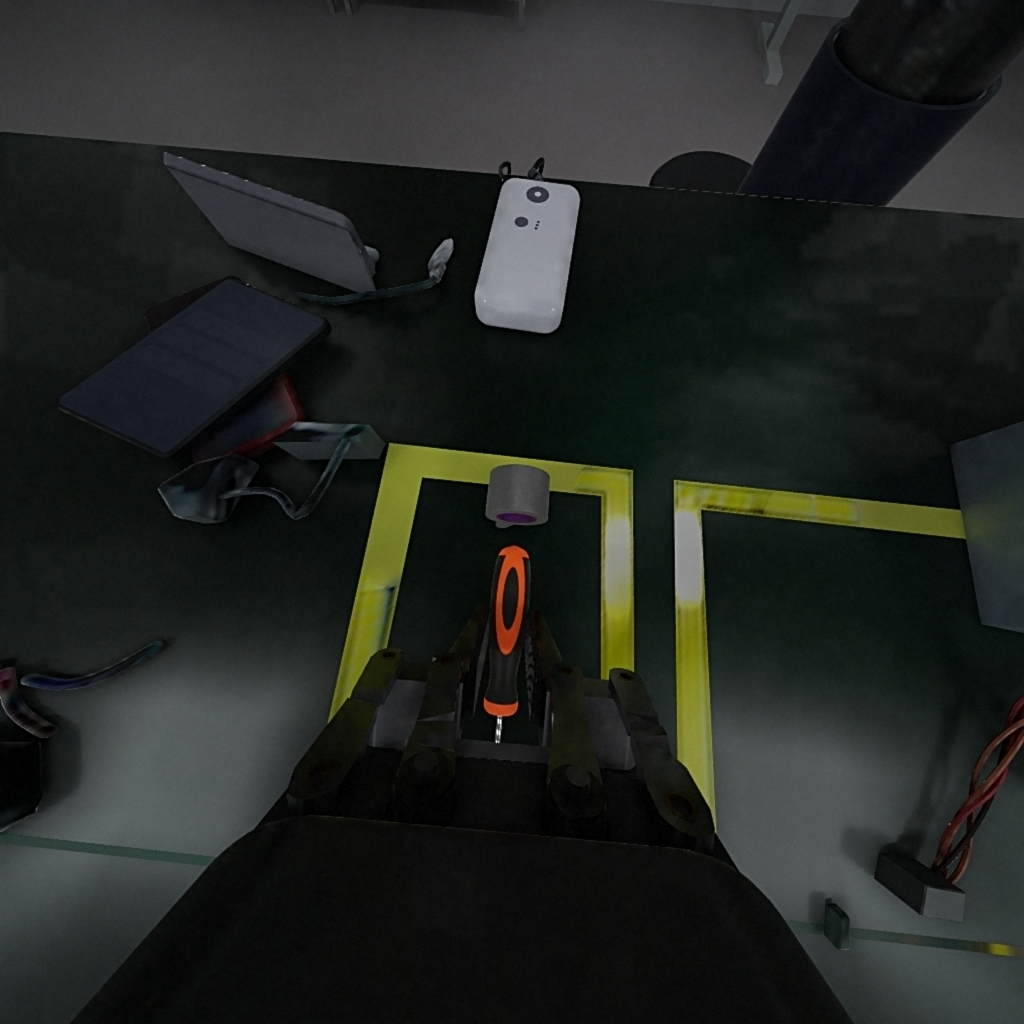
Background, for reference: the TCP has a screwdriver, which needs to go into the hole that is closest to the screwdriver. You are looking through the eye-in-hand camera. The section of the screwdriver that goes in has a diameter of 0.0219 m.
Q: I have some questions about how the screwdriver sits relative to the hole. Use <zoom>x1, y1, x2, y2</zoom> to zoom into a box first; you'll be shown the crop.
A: <zoom>360, 440, 600, 680</zoom>
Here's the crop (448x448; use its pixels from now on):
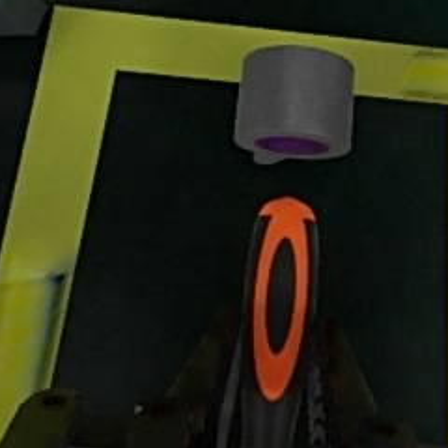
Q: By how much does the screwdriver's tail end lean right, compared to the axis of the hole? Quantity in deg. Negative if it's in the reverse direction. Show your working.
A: Leading end at x=288, y=197
50 mm back along its center line: x=274, y=361
If it were straight, that would be at x=275, y=362
The difference has a component of 1.0 px left
At about 3.32 px/mm, that's 1.0 / 3.32 = 0.3 mm
Its tail end leans asin(0.3 / 50) = 0° that way
Final answer: 0
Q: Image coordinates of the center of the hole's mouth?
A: x=291, y=146
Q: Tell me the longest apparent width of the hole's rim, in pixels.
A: 68 px
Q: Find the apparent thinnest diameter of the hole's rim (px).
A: 16 px
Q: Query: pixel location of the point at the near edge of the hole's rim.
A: x=292, y=137
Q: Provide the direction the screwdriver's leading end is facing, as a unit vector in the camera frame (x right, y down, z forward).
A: [0.09, -0.96, 0.25]
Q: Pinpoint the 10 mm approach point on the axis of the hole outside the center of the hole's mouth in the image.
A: x=289, y=175
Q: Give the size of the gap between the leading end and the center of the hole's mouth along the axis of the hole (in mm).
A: 17.5 mm
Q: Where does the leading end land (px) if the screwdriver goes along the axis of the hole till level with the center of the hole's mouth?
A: x=293, y=145
